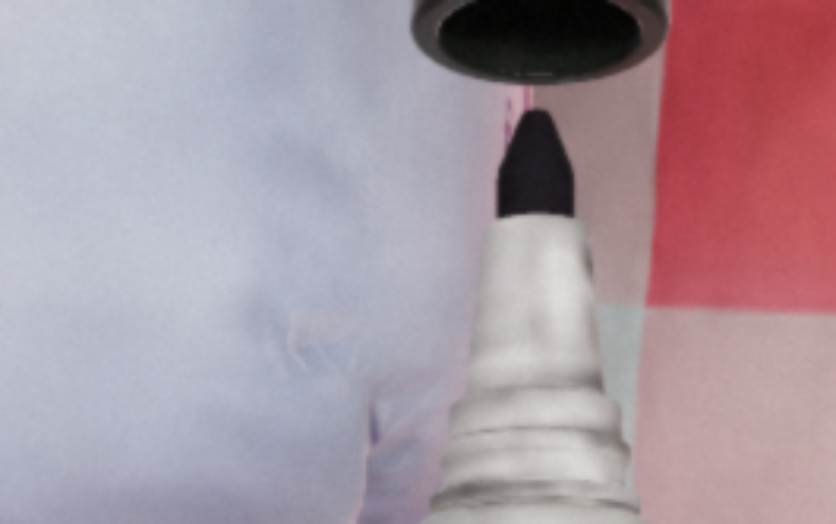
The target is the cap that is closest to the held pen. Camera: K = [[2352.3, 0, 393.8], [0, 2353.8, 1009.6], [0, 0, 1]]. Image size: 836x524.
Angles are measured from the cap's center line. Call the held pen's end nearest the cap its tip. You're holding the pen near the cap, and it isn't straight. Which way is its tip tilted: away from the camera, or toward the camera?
toward
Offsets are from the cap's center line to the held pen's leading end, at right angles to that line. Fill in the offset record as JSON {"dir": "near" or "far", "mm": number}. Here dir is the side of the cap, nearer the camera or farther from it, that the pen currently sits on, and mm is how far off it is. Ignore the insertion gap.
{"dir": "far", "mm": 4.6}
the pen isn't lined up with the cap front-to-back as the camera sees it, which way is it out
back, away from the camera
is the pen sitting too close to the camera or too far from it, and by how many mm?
too far from the camera, 4.6 mm
